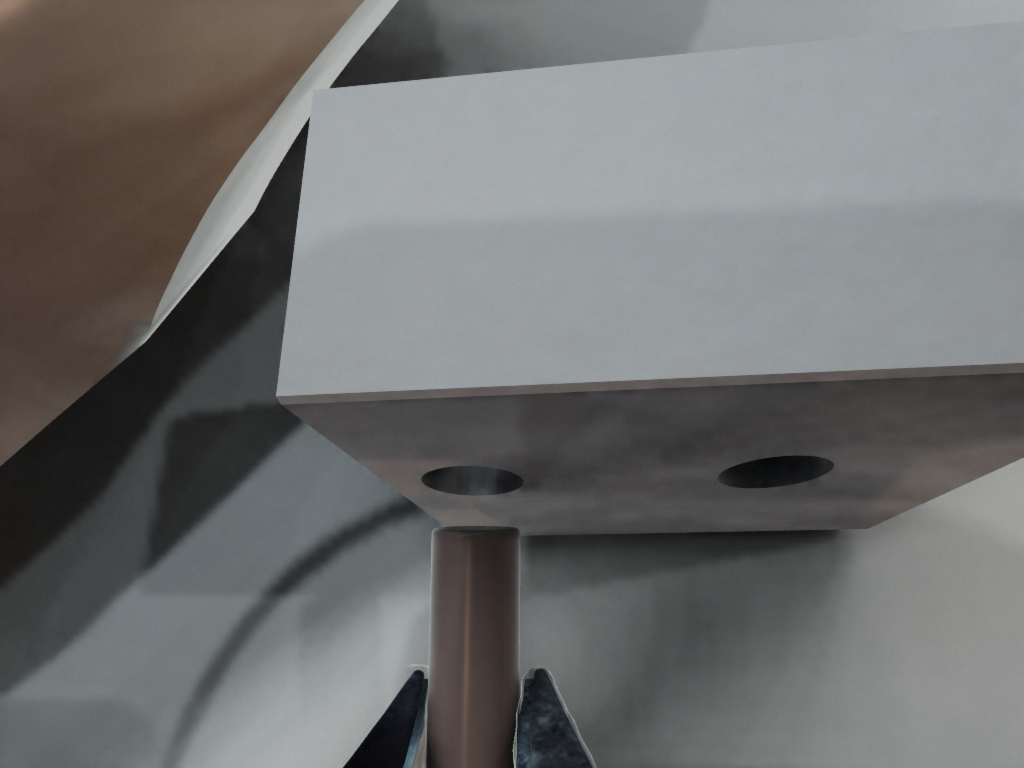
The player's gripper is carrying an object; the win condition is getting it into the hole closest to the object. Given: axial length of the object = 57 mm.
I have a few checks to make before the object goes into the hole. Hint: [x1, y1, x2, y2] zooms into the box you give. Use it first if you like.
[300, 238, 830, 768]
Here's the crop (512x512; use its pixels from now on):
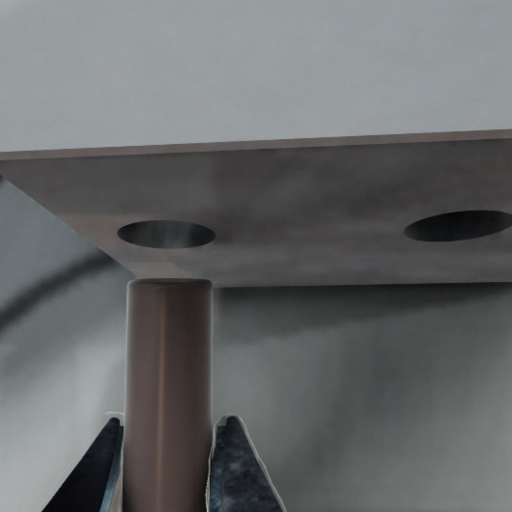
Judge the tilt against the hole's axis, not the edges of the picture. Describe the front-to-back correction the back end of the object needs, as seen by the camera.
Leaning toward the camera
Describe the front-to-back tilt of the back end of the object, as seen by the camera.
Leaning away from the camera
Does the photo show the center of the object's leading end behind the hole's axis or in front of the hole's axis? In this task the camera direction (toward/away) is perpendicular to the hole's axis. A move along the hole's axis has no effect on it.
Behind
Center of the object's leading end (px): (170, 279)
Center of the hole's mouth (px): (166, 235)
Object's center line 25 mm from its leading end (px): (168, 467)
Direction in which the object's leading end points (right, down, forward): [0.00, -0.99, 0.16]
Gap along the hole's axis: 0.59 cm
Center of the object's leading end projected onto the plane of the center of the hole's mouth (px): (171, 239)
